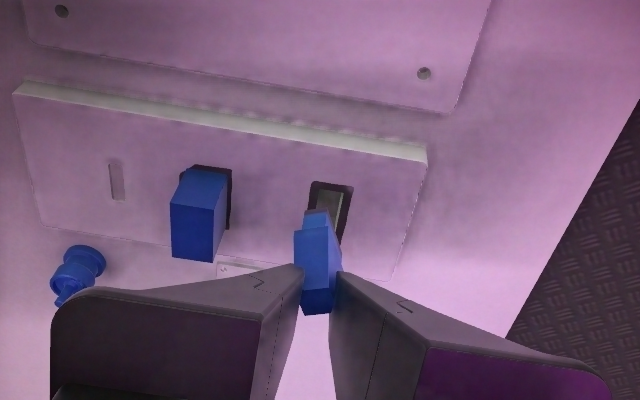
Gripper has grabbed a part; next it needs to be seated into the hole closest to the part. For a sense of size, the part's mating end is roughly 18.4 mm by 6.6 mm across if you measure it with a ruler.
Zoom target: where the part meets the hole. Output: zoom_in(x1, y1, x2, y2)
zoom_in(230, 110, 460, 340)
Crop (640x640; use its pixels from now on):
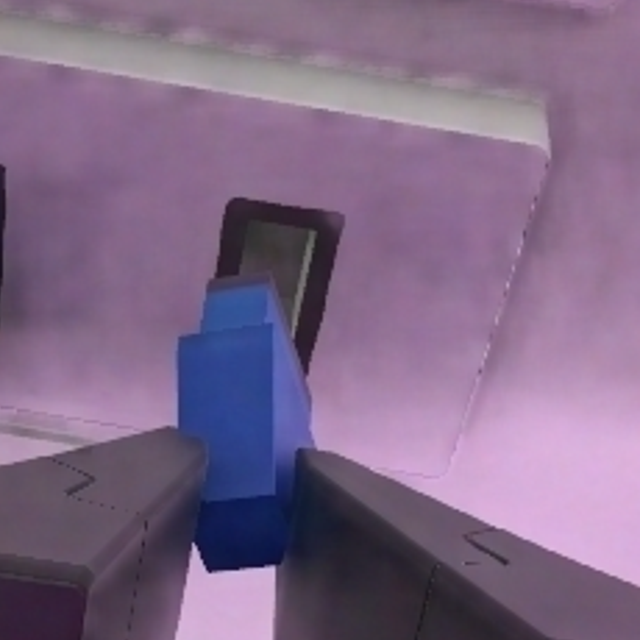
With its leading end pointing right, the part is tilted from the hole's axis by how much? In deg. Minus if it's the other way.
-1
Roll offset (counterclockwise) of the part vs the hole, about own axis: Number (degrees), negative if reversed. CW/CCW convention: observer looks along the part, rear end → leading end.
+23
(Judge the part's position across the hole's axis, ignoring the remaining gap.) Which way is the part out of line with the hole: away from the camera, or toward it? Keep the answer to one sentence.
It is out of line toward the camera.
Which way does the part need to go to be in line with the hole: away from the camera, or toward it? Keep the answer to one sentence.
It needs to go away from the camera.
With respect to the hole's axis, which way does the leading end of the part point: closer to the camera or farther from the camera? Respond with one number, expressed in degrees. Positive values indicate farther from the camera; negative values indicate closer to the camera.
-1
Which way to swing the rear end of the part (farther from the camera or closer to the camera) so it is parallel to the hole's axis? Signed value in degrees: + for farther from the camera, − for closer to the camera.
-1
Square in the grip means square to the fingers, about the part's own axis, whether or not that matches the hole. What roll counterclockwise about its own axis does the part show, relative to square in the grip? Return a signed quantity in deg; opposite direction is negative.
+24
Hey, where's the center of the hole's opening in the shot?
[269, 293]
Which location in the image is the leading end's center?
[261, 340]
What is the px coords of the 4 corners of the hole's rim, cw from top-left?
[248, 218], [318, 230], [289, 363], [224, 352]
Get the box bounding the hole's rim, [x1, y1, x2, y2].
[224, 218, 318, 363]
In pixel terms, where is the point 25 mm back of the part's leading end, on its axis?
[241, 526]
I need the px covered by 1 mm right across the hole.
9.2
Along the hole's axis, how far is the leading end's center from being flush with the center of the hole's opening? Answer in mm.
9.8 mm
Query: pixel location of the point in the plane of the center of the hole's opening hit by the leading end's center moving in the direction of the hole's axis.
[268, 280]
